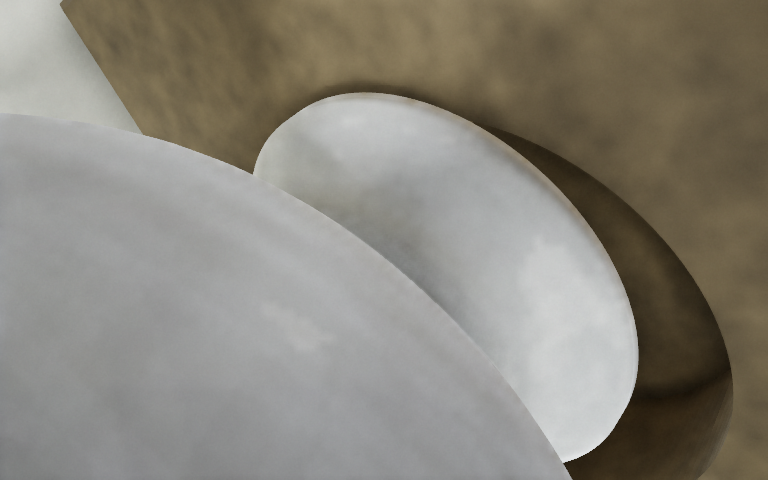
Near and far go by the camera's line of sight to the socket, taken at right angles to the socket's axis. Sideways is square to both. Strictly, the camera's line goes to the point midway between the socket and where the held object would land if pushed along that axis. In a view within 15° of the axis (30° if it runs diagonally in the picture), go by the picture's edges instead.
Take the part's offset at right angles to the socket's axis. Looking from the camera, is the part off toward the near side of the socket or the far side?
Near side
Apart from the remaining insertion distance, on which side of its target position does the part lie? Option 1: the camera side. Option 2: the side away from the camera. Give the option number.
1
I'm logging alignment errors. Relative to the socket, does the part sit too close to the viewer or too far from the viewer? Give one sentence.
It sits too close to the viewer.
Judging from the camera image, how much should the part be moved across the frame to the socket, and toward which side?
7.7 mm toward the right
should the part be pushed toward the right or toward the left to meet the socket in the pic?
toward the right
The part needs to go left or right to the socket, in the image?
Right
